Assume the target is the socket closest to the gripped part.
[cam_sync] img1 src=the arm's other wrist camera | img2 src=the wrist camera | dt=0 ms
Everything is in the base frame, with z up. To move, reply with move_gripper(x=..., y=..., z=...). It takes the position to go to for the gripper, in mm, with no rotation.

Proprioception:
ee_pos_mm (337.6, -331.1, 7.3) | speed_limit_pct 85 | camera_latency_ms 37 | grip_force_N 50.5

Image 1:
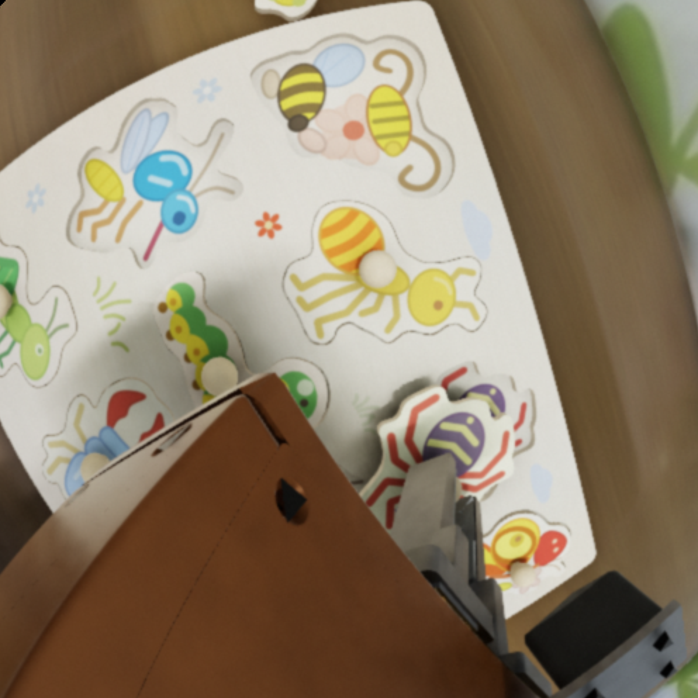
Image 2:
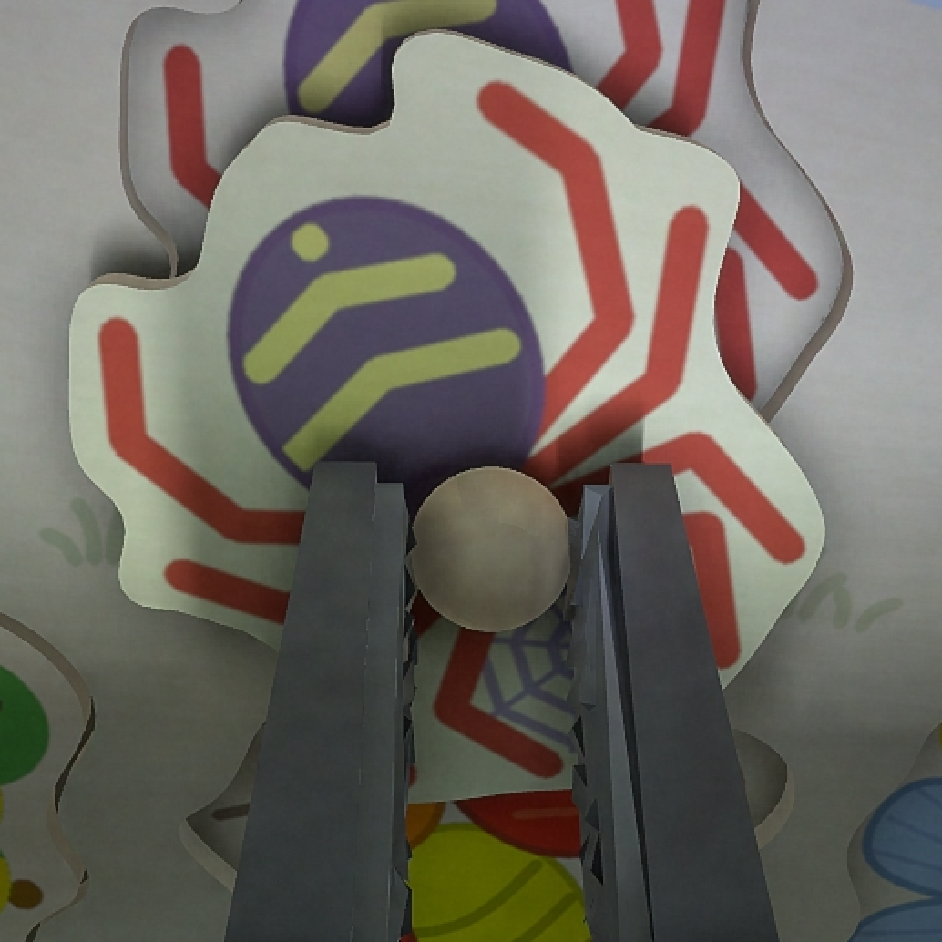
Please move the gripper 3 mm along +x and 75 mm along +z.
move_gripper(x=340.6, y=-331.1, z=82.3)
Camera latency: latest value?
37 ms
